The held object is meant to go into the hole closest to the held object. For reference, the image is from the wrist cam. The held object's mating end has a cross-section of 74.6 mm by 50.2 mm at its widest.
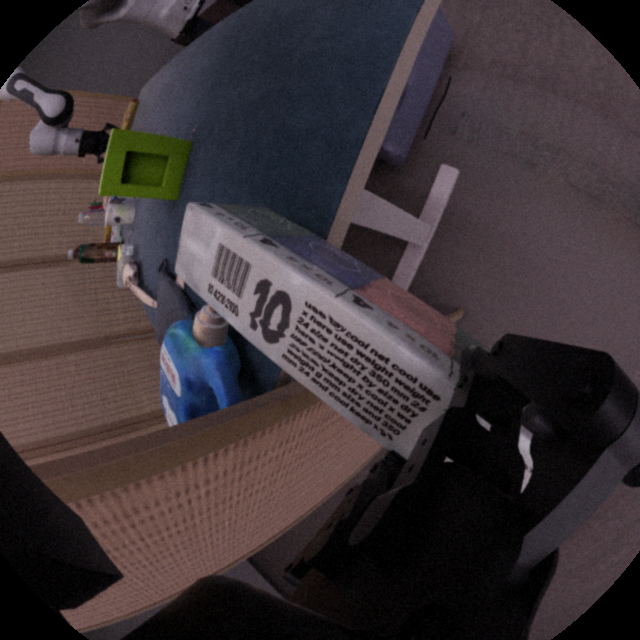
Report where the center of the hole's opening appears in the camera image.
(145, 169)
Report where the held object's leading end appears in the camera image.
(220, 234)
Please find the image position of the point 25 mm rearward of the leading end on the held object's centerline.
(242, 249)
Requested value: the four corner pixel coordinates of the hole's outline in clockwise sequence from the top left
(126, 150), (172, 156), (164, 187), (119, 184)
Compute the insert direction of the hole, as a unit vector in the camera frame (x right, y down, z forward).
[-0.69, -0.53, 0.50]
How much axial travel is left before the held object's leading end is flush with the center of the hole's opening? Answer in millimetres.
Hard to tell when looking along the axis: probably 255 to 303 mm. A side view would help.
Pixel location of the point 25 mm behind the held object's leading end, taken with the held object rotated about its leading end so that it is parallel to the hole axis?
(236, 246)
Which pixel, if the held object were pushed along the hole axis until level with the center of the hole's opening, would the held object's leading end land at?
(145, 182)
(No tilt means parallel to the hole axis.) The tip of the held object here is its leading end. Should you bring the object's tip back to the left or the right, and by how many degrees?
The right, 8.9°
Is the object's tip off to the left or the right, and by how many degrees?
The left, 8.9°
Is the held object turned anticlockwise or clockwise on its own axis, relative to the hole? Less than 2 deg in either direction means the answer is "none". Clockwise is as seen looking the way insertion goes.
none
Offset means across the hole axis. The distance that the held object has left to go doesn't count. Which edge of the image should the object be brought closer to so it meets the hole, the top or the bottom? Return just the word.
top
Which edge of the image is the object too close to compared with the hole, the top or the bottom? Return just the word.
bottom
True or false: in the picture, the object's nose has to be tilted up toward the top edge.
False
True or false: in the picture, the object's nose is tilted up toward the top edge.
True
